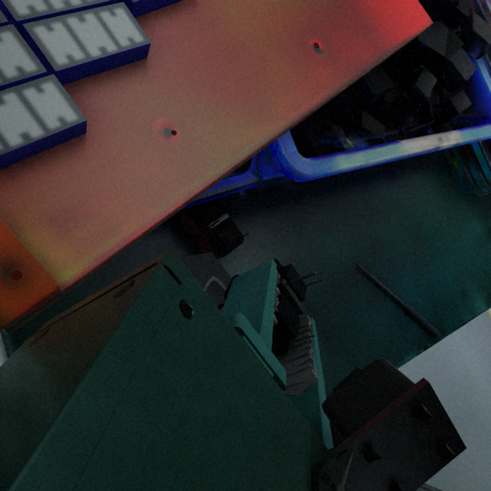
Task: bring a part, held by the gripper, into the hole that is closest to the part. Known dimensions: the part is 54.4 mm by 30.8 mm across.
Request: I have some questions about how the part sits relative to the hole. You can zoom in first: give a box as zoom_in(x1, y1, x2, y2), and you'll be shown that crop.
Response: zoom_in(120, 200, 350, 430)
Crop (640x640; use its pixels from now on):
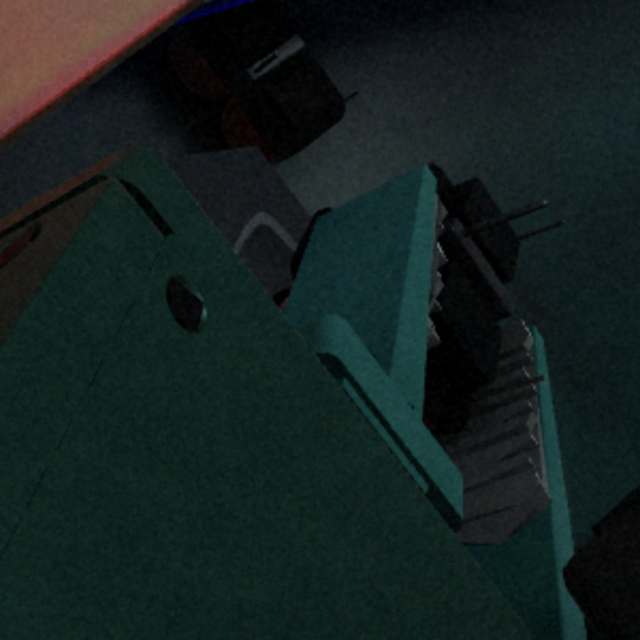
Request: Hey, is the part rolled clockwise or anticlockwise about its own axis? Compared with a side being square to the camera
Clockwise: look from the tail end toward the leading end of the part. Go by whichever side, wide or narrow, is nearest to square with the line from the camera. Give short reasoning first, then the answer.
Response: Across its leading end, its midline runs from (282, 276) to (362, 379)
Square to the camera, that would run from (300, 260) to (346, 399)
So it's rolled about 32° anticlockwise
Answer: Anticlockwise
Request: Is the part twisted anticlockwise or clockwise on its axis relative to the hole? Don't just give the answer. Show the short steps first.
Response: Across its leading end, its midline runs from (282, 276) to (362, 379)
Matched to the hole, that would run from (282, 277) to (362, 378)
So it's rolled about 2° clockwise
Answer: Clockwise
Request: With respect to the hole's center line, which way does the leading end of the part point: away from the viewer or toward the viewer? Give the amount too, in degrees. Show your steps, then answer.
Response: If it were straight, the part would be seen about 57° from end-on
It's seen about 56° from end-on
Its tail end leans 57 - 56 = 1° toward the viewer, so its leading end points away from the viewer
Answer: Away, 1°
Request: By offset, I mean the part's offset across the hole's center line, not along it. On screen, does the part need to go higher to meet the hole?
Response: Yes
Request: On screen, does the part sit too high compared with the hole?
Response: No
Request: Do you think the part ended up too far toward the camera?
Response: Yes
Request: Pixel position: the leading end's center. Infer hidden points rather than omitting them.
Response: (323, 329)
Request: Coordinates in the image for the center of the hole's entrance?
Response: (265, 341)
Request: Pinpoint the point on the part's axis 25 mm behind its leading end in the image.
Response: (425, 292)
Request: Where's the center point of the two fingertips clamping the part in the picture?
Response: (431, 283)
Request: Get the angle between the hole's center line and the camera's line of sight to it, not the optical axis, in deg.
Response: 53°
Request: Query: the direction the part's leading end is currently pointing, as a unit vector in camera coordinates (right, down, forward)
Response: [-0.79, 0.38, 0.48]
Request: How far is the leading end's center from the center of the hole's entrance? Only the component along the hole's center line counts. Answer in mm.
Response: 17.2 mm
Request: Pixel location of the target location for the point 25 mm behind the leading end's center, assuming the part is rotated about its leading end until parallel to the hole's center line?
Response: (426, 290)
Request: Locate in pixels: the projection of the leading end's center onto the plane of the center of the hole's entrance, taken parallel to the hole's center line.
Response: (259, 352)
